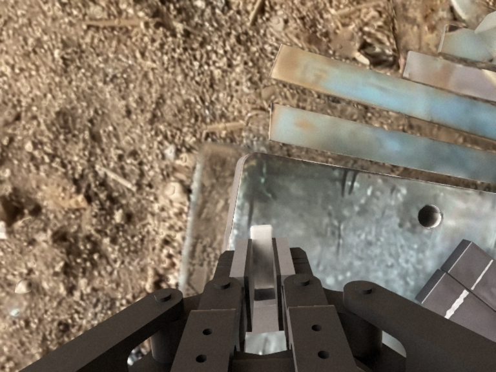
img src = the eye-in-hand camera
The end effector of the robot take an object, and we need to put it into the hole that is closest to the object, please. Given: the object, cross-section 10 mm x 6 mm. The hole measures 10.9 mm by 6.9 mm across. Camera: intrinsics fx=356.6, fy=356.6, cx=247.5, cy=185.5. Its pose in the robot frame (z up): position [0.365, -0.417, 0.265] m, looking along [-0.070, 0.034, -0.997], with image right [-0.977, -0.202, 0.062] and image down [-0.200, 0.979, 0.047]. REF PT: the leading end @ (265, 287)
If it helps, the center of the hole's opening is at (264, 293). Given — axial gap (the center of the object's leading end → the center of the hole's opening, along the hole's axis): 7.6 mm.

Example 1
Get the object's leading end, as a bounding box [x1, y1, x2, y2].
[253, 284, 276, 290]
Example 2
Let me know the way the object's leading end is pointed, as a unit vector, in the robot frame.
[-0.26, 0.96, -0.04]
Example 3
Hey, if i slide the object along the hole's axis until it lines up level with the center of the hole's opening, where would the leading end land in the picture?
(265, 298)
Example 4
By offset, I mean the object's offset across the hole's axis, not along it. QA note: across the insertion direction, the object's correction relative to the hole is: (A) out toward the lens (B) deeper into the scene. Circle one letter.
B
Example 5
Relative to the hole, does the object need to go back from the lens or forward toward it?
Back from the lens, 2.6 mm.
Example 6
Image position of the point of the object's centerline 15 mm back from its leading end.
(263, 254)
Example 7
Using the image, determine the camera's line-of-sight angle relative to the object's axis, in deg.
68.6
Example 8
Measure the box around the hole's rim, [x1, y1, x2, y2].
[252, 286, 277, 301]
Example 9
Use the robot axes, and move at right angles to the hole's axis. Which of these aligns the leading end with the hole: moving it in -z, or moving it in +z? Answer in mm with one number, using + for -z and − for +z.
2.3
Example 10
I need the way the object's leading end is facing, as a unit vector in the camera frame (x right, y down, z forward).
[0.06, 0.99, 0.10]
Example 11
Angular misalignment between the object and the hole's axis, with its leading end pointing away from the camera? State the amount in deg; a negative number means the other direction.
-27.1
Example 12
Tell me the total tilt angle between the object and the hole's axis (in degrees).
27.1
